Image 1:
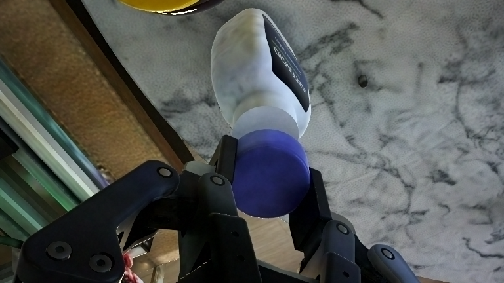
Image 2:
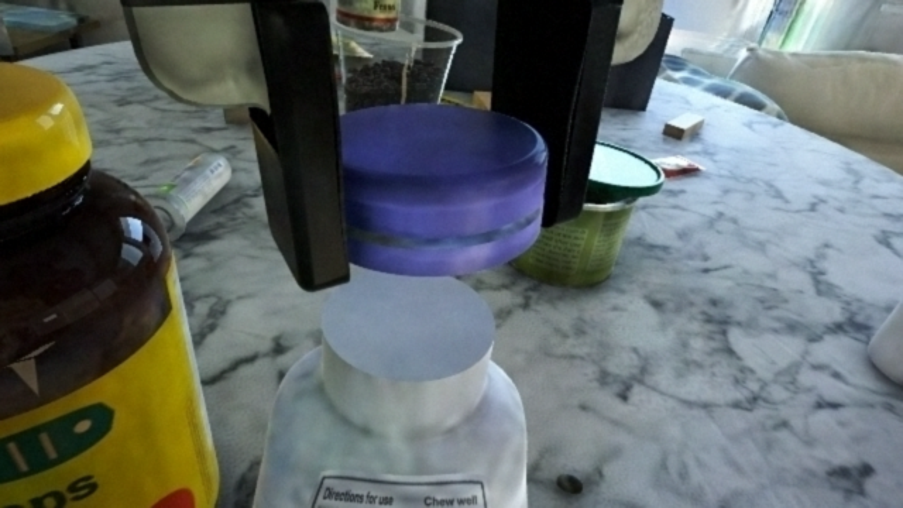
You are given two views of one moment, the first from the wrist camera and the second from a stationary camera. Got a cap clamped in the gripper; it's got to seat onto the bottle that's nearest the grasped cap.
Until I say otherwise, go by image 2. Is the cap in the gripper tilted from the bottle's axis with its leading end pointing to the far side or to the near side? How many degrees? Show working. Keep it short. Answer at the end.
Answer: If it were straight, the cap would be seen about 60° from end-on
It's seen about 63° from end-on
Its tail end leans 63 - 60 = 3° to the far side, so its leading end points to the near side
Answer: Near side, 3°
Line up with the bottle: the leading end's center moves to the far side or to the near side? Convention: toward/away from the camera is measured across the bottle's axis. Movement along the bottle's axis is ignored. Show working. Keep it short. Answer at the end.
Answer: Image 2: leading end at (426, 217), bottle at (409, 316)
Image 1: leading end at (266, 166), bottle at (265, 136)
Let g be the gap along the axis, d the offset away from image 2's camera, and s the offset to the right in image 2
s ≈ 1.3 mm
In image 2 it looks 17.5 mm out along the axis: 0.76 g + 0.65 d - 0.01 s = 17.5
In image 1 it looks 14.6 mm out along the axis: 0.54 g - 0.44 d + 0.72 s = 14.6
Solving: g = 24.2 mm, d = -1.4 mm
Answer: Far side
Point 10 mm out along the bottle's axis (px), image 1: (266, 146)
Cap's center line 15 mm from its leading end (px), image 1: (267, 184)
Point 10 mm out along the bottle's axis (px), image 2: (413, 276)
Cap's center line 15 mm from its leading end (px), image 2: (425, 134)
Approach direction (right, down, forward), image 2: [-0.11, 0.83, 0.55]
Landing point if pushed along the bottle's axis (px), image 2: (415, 321)
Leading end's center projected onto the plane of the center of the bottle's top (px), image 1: (264, 139)
